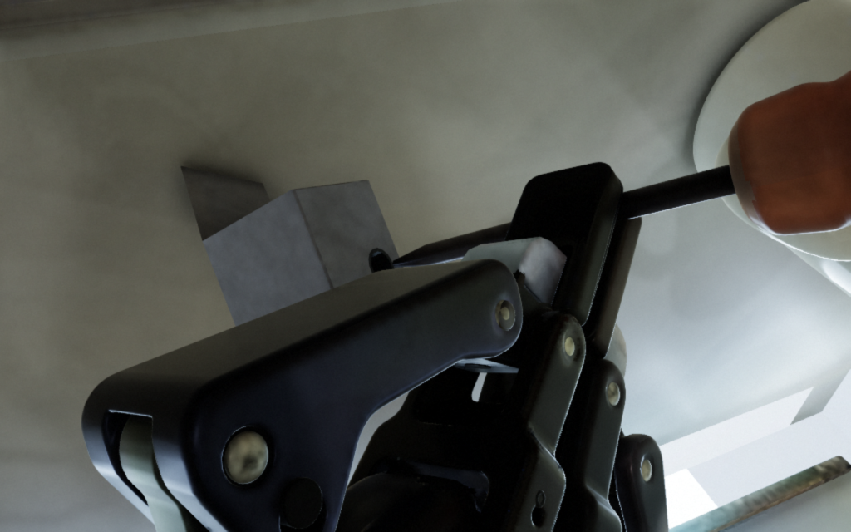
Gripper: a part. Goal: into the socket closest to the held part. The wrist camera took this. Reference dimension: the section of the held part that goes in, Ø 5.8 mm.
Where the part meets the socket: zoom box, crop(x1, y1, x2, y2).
crop(340, 170, 480, 310)
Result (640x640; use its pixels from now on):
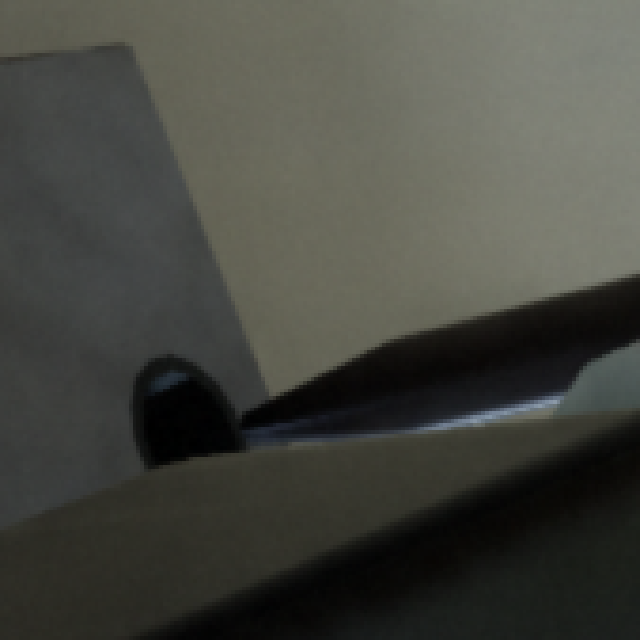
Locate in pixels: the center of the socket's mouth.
(191, 439)
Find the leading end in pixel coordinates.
(251, 427)
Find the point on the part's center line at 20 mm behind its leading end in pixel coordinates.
(524, 358)
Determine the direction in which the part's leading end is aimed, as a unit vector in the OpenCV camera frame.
[-0.78, 0.19, 0.60]
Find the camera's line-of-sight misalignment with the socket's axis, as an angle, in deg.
54 deg
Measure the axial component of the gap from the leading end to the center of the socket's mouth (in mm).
1.5 mm
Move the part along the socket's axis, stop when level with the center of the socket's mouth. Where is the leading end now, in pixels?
(231, 436)
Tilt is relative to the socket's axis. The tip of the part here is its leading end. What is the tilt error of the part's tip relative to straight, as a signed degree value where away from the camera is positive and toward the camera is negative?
+4°
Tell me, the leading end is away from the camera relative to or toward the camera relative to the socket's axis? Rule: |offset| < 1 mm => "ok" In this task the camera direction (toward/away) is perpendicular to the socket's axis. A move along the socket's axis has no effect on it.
away
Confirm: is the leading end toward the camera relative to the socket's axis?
no
